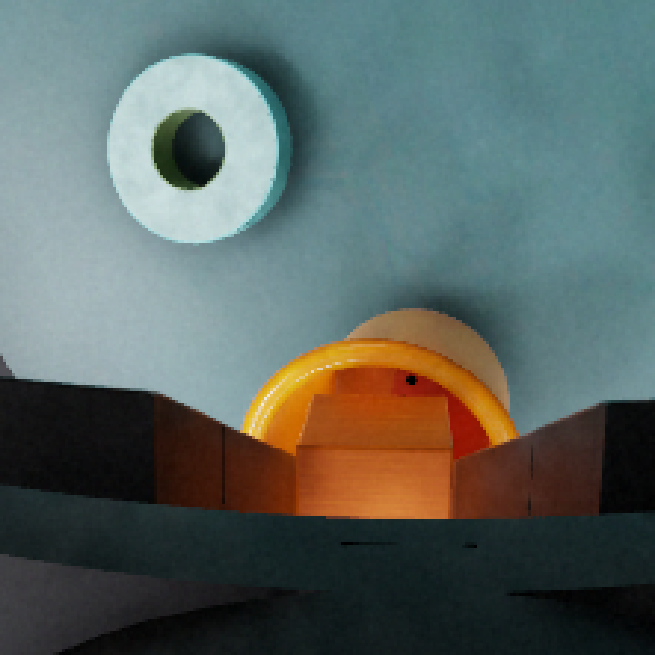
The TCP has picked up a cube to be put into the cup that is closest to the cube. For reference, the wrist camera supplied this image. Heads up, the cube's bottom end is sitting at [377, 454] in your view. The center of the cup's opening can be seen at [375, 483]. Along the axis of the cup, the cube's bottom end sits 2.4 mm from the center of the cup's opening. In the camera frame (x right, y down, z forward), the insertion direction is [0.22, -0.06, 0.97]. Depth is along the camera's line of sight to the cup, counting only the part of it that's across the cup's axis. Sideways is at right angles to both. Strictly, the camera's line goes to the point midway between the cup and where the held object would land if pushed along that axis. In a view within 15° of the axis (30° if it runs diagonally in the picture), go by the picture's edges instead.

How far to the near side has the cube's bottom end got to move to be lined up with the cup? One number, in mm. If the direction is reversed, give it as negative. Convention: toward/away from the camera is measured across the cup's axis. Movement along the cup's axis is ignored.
-7.4
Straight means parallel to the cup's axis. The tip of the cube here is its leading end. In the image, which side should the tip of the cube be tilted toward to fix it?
Right
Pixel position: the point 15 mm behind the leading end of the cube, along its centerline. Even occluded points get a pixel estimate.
[375, 488]
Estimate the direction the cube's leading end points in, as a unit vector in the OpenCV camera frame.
[0.06, -0.09, 0.99]
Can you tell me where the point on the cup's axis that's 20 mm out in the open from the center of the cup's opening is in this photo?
[353, 529]
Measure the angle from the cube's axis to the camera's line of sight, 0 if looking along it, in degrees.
24
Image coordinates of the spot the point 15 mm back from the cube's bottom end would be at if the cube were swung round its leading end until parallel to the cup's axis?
[361, 485]
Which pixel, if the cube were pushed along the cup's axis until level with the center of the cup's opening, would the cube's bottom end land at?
[380, 449]
